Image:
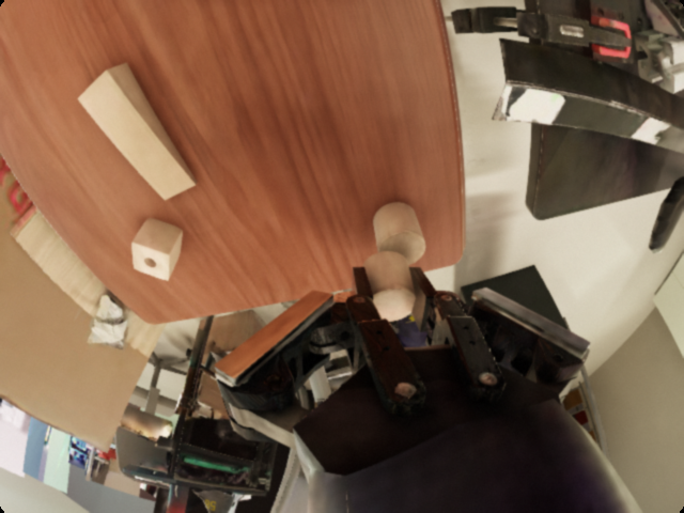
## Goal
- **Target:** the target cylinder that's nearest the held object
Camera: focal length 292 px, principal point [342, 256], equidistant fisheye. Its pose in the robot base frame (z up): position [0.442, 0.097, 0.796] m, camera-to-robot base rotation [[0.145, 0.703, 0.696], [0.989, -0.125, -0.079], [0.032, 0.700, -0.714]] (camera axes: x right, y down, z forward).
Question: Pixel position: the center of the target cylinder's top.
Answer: [402, 250]
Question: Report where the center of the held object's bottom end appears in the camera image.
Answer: [384, 268]
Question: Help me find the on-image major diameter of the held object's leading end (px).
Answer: 48 px
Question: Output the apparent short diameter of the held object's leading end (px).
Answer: 33 px
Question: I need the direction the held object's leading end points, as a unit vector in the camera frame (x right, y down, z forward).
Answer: [-0.03, -0.67, 0.75]
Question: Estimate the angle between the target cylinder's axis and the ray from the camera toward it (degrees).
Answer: 45.1 degrees
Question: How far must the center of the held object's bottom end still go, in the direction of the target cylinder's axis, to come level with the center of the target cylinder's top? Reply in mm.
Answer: 3.2 mm
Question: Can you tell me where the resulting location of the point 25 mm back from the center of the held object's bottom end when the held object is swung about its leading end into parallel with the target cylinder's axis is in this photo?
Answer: [390, 301]
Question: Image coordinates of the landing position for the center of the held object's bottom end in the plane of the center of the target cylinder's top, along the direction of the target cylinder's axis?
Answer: [384, 264]
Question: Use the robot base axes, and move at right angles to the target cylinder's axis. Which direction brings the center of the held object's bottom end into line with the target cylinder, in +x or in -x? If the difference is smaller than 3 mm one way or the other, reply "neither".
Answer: -x
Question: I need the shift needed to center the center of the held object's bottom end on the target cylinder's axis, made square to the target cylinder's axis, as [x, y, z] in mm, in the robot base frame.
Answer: [-10.2, 11.3, 0.0]
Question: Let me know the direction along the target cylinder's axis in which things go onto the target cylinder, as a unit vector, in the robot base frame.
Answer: [0.00, 0.00, -1.00]
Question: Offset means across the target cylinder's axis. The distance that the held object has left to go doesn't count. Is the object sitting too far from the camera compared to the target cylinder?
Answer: Yes
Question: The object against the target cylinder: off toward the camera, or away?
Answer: away
